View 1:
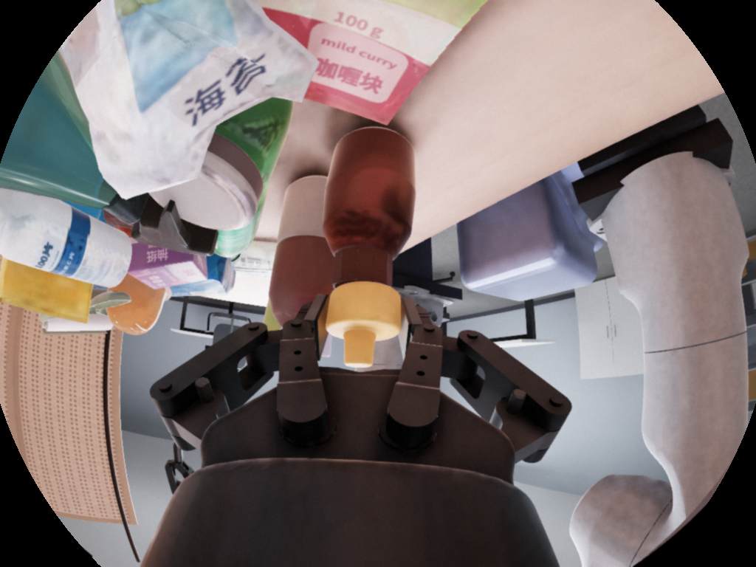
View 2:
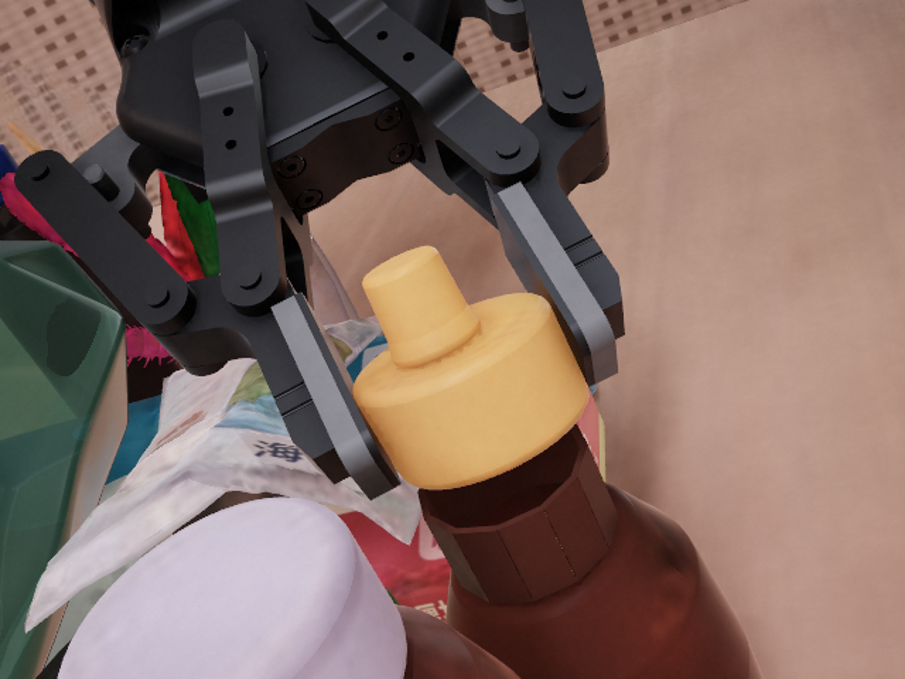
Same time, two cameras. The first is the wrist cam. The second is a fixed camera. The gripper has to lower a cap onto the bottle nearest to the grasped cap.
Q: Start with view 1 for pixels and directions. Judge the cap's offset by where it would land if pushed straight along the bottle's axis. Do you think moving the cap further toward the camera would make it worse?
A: Yes
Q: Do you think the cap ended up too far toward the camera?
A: Yes
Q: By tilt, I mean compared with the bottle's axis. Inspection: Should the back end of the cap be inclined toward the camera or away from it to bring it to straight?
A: The back end should be inclined 12° away from the camera.
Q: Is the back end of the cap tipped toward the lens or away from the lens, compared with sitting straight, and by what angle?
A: Toward the lens, 12°
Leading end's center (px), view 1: [365, 296]
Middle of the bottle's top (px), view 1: [362, 288]
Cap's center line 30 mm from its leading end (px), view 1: [363, 347]
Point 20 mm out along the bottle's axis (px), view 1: [360, 321]
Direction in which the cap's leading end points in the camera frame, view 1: [0.01, -0.89, 0.46]
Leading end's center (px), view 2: [496, 434]
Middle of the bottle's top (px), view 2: [500, 468]
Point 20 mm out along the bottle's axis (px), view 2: [461, 387]
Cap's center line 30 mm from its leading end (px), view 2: [429, 298]
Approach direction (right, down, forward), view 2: [0.39, 0.80, 0.46]
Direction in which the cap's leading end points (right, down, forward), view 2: [0.42, 0.87, 0.26]
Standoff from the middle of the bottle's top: 6 mm
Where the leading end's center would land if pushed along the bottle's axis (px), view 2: [506, 456]
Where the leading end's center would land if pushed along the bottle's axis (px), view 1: [365, 287]
